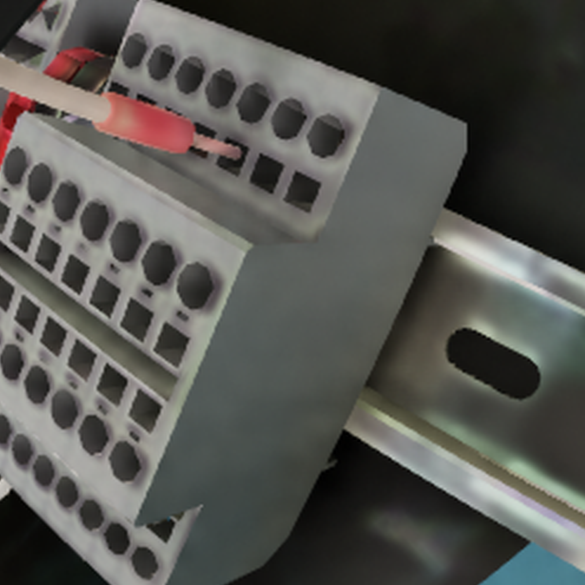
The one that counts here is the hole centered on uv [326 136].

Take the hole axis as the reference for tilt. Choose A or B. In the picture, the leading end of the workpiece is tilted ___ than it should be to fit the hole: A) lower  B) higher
A

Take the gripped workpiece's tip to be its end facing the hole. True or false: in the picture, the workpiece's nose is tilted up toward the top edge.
False

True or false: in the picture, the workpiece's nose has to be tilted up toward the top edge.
True

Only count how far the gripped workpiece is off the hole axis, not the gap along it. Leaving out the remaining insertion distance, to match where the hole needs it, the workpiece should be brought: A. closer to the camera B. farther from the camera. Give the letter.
A

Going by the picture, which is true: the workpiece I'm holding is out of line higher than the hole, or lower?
lower
